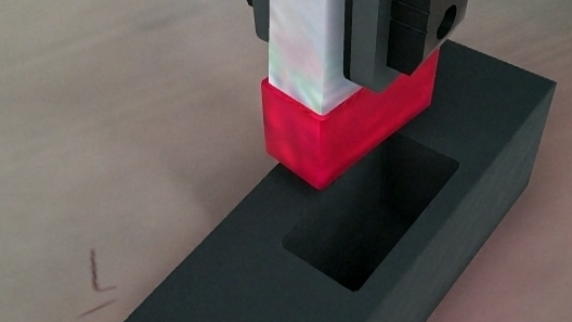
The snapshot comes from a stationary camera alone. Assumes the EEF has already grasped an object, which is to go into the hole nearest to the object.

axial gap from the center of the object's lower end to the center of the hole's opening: 3 mm
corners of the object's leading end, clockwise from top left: (263, 151), (374, 71), (432, 104), (320, 192)

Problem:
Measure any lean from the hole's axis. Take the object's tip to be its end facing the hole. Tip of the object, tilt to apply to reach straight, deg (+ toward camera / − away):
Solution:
-5°

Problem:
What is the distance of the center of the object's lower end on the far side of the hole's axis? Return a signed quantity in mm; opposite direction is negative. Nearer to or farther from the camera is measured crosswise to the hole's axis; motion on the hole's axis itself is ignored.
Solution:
19

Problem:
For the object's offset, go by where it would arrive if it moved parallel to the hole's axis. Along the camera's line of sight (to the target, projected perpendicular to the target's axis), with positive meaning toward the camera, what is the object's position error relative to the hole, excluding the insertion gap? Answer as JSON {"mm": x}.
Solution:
{"mm": -19}

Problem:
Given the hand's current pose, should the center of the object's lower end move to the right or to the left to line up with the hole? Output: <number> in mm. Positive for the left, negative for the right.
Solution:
-5
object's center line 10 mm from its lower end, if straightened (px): (348, 97)
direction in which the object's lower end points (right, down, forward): [0.10, 0.71, 0.70]
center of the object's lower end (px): (349, 127)
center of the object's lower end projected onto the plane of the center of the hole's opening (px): (349, 137)
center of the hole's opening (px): (371, 203)

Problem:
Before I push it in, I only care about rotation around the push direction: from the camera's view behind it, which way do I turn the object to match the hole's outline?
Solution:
Counterclockwise
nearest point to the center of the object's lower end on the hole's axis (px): (371, 193)
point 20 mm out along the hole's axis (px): (372, 143)

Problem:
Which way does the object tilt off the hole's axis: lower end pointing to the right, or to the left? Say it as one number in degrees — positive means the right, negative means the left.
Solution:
-3

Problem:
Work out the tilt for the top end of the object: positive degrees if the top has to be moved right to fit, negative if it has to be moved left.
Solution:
-3°
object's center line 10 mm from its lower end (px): (351, 94)
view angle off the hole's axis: 36 deg
